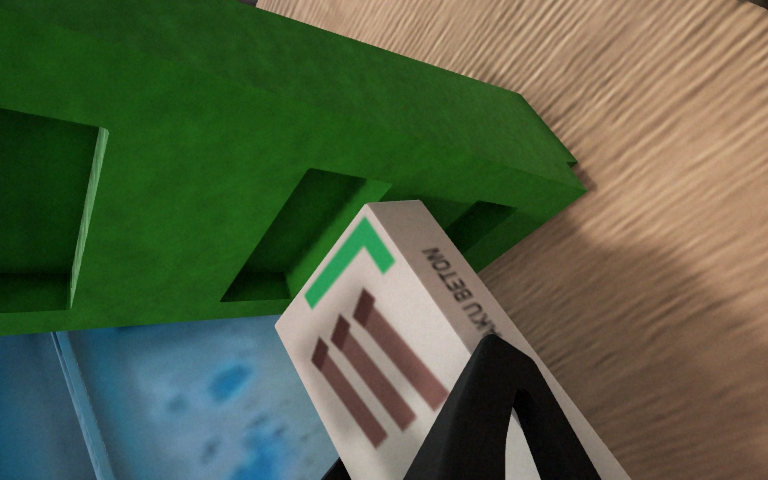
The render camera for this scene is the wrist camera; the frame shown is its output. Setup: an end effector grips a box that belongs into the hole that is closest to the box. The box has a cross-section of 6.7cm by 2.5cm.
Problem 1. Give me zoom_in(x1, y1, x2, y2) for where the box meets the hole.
zoom_in(40, 40, 480, 480)
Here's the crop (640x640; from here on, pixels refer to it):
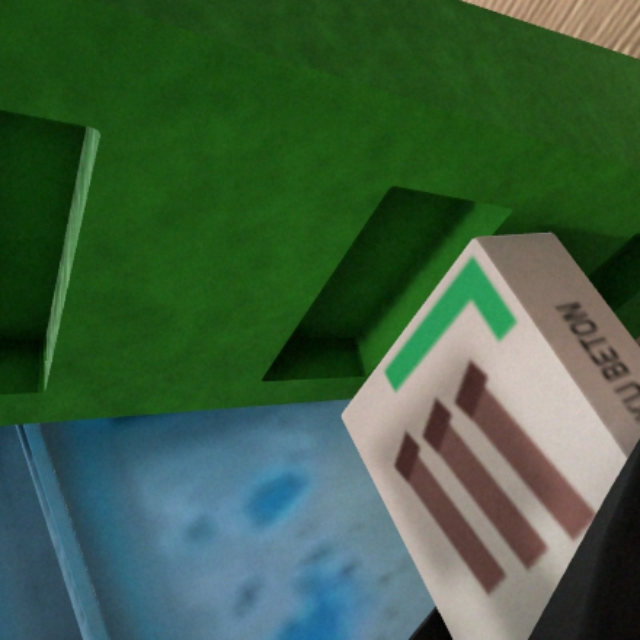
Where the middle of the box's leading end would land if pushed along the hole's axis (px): [429, 304]
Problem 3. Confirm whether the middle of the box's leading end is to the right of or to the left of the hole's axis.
Right
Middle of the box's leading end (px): [438, 329]
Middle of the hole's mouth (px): [376, 303]
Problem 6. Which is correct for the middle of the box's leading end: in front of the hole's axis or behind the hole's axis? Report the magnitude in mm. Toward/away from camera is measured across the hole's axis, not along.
8.4 mm behind
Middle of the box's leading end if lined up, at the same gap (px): [384, 329]
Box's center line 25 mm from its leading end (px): [493, 420]
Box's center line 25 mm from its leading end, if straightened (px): [472, 428]
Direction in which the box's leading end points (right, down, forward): [-0.52, -0.77, 0.36]
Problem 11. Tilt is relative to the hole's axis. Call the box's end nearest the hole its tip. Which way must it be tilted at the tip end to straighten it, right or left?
right
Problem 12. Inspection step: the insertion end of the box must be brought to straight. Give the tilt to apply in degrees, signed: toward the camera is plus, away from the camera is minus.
-4°
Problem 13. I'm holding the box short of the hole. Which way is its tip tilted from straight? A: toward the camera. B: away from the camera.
A
